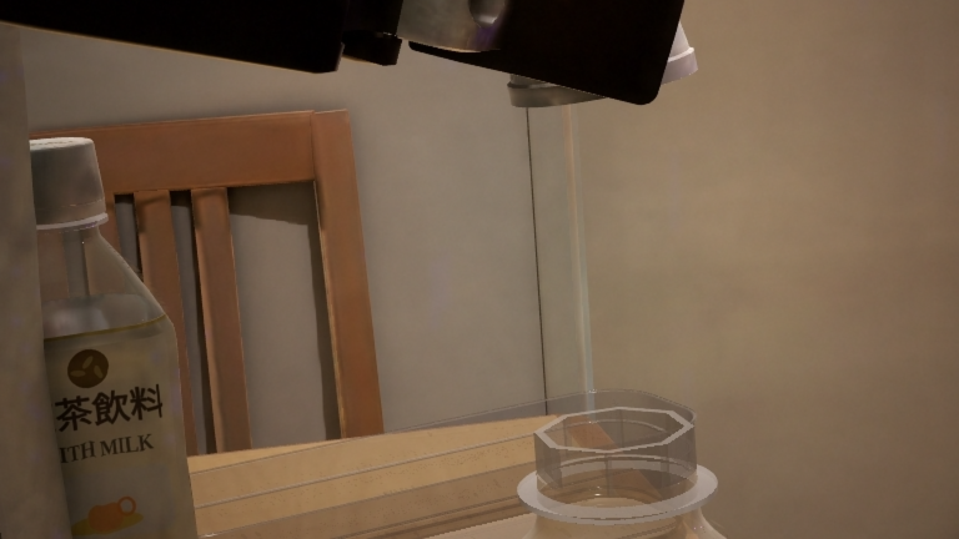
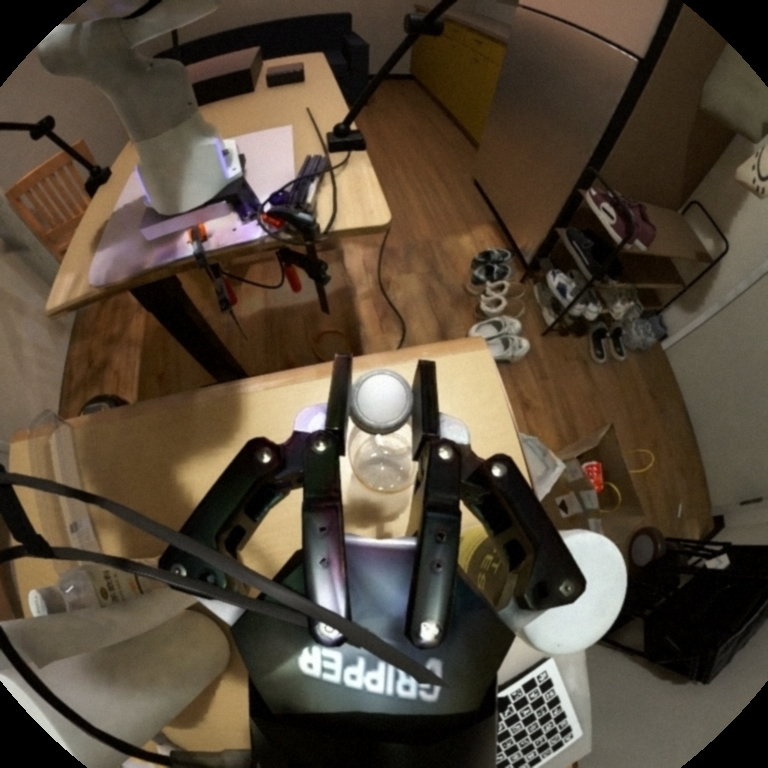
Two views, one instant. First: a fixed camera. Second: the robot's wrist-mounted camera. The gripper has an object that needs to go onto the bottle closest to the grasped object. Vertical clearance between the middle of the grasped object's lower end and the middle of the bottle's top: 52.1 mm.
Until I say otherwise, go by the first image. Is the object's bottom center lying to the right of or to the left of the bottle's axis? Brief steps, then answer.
Bottom at (603, 87), bottle at (613, 428)
Gap along the axis ≈ 52.1 mm
Pushed straight on, it lands at (622, 407)
Its miss has a component of 10.1 px right
Scale that way ≈ 6.3 px/mm
Offset = 10.1 / 6.3 = 1.6 mm
So: right

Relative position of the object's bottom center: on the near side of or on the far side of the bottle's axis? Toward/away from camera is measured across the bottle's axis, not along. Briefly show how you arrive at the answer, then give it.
The first image: bottom at (603, 87), bottle at (613, 428)
The second image: bottom at (380, 402), bottle at (396, 432)
Let g be the gap along the axis, d the offset away from the first image's camera, and s the offset to the right in the first image
s ≈ 1.6 mm
In the first image it looks 53.2 mm out along the axis: 0.96 g + 0.28 d = 53.2
In the second image it looks -11.3 mm across the axis (right is positive): -0.94 d - 0.35 s = -11.3
Solving: g = 52.1 mm, d = 11.4 mm
So: far side

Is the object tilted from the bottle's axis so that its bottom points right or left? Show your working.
Bottom at (603, 87)
10 mm back along its center line: (590, 24)
If it were straight, that would be at (600, 23)
The difference has a component of 9.4 px left
At about 6.44 px/mm, that's 9.4 / 6.44 = 1.5 mm
Its top leans asin(1.5 / 10) = 9° that way, so its bottom points right
So: right

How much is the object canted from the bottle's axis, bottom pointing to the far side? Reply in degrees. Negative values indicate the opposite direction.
1
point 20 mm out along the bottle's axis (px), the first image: (606, 303)
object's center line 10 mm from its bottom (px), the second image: (381, 399)
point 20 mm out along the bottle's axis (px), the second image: (399, 423)
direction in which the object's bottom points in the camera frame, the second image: [-0.07, 0.21, 0.97]
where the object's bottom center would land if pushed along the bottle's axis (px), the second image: (377, 429)
